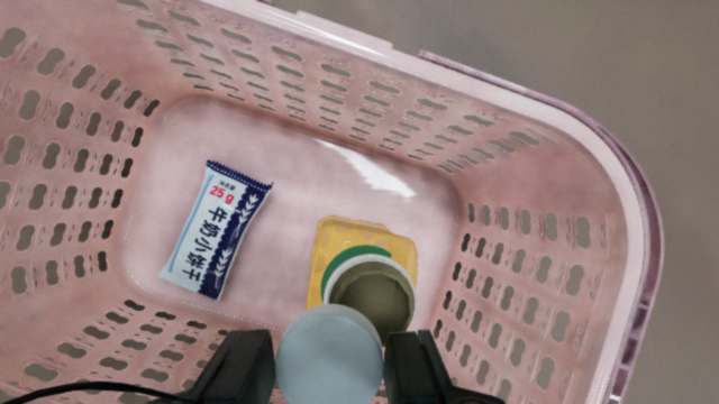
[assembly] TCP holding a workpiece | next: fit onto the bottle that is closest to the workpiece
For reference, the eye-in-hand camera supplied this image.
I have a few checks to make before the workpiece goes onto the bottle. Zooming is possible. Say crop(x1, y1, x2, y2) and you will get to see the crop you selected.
crop(170, 94, 480, 404)
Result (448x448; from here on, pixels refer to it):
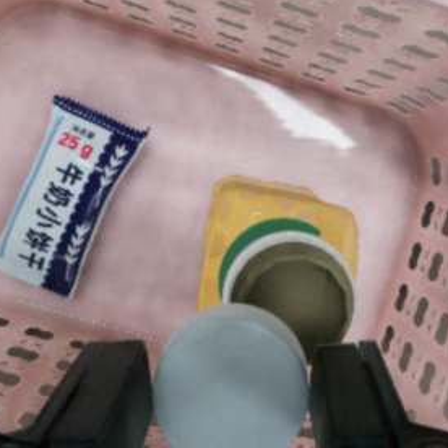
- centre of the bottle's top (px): [295, 311]
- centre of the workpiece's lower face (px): [233, 378]
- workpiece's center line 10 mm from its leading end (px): [231, 391]
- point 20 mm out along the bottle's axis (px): [304, 331]
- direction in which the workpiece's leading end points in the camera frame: [-0.02, 0.01, 1.00]
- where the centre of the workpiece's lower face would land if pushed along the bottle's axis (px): [231, 354]

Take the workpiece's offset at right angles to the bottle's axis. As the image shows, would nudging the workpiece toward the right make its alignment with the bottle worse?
No

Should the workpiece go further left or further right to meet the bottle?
right

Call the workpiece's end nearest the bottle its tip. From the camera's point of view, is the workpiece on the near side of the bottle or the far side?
The far side.

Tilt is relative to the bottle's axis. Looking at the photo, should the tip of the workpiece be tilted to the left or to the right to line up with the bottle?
To the left.

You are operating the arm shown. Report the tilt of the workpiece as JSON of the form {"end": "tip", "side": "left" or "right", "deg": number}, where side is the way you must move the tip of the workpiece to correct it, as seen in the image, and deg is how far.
{"end": "tip", "side": "left", "deg": 3}

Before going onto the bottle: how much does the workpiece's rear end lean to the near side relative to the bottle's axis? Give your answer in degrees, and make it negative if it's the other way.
3
